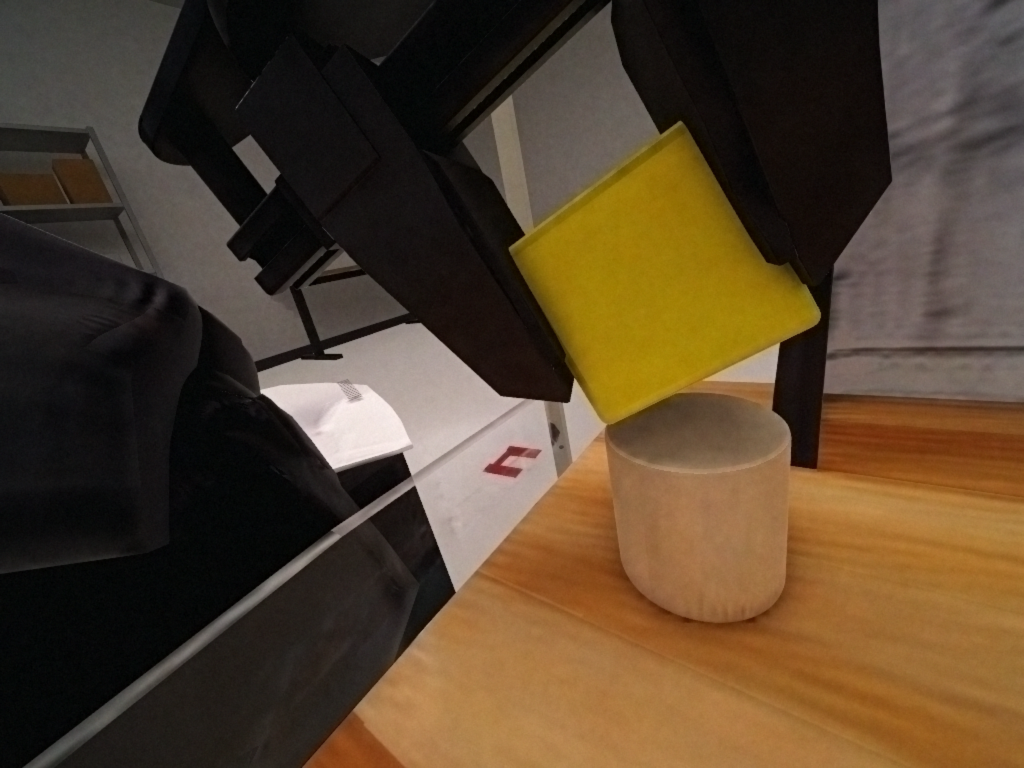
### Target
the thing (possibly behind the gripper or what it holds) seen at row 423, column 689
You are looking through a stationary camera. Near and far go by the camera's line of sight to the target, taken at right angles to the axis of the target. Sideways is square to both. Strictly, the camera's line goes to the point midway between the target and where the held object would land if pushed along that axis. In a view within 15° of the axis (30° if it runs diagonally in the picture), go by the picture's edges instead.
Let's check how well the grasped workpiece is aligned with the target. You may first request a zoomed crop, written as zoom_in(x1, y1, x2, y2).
zoom_in(500, 160, 1020, 680)
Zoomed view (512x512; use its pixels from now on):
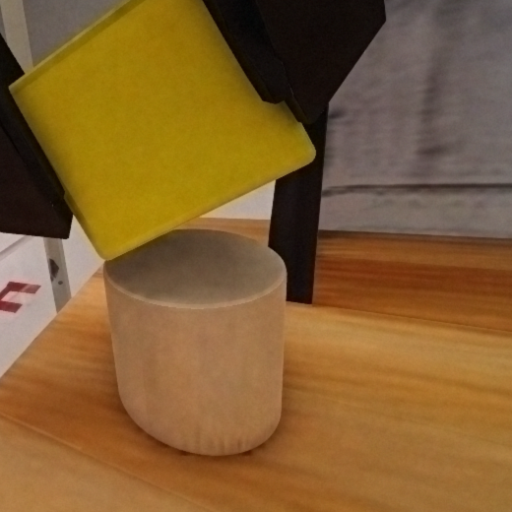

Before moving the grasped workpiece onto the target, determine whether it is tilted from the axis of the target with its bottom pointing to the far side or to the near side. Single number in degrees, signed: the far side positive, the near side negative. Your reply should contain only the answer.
-3

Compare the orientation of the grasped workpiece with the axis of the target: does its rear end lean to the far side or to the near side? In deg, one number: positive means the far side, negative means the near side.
+3

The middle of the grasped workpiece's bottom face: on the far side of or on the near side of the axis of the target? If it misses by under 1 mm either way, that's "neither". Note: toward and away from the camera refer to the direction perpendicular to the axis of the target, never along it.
neither

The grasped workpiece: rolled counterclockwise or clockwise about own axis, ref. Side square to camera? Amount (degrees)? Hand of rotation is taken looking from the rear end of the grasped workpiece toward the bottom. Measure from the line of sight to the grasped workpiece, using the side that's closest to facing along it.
counterclockwise, 2°

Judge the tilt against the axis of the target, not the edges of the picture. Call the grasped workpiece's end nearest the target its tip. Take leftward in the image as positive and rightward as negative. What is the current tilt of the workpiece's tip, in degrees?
-24°

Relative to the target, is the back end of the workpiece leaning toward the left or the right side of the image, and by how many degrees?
Toward the left side, 24 degrees

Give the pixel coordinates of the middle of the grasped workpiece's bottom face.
[184, 195]

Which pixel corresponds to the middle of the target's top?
[186, 259]

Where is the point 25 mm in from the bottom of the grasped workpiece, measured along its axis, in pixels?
[107, 63]

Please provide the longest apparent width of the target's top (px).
184 px

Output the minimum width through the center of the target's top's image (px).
78 px

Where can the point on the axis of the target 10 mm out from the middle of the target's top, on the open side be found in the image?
[183, 205]

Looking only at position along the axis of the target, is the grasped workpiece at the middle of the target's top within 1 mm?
no

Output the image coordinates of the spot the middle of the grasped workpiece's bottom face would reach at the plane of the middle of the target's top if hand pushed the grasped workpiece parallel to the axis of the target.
[187, 257]

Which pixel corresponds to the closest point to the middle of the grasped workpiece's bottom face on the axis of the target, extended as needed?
[182, 196]

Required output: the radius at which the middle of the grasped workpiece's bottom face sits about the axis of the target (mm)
1 mm
